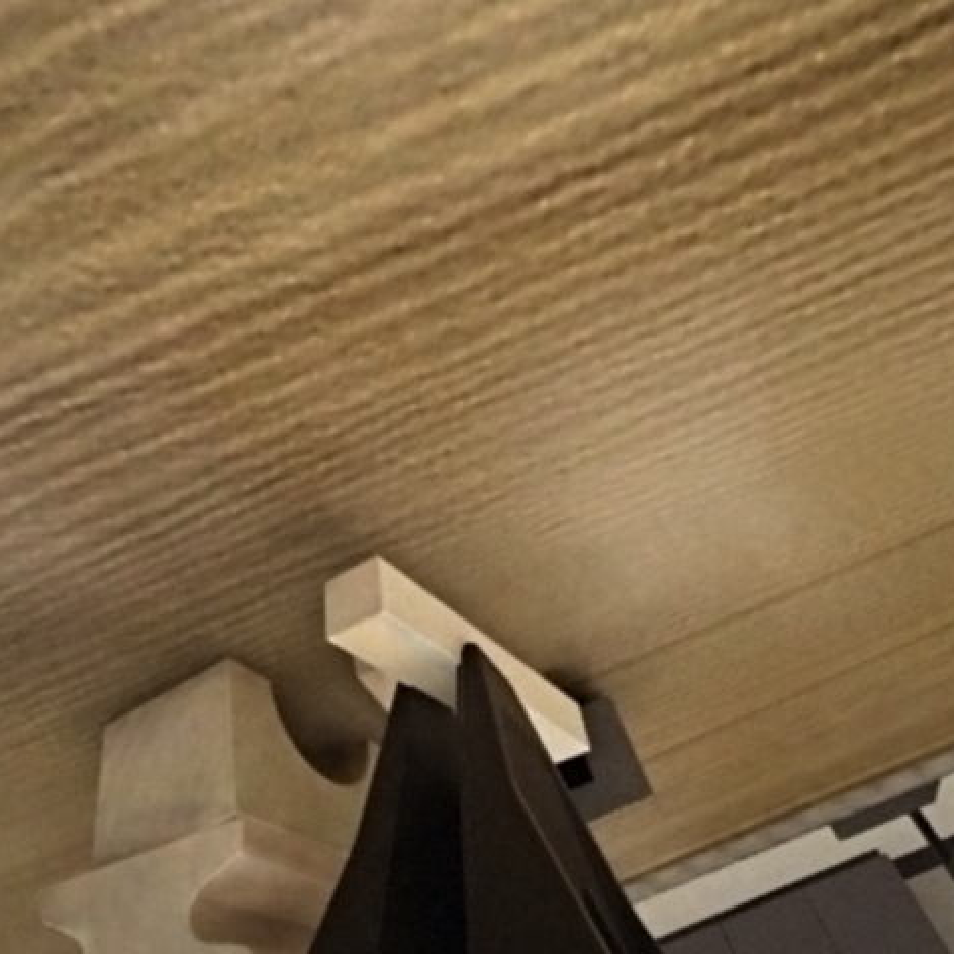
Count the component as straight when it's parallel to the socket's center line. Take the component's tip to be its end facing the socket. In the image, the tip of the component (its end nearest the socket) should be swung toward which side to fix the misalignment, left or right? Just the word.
left

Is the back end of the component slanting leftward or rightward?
It slants leftward.

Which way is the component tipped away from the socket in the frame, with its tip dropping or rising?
dropping

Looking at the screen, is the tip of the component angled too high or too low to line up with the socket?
Too low

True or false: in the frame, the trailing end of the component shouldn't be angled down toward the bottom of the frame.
False

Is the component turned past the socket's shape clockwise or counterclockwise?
clockwise

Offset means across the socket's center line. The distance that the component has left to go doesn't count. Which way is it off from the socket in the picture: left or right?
Right

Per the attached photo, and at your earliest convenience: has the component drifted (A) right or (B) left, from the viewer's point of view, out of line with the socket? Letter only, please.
A

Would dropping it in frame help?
Yes

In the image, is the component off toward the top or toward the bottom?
Top
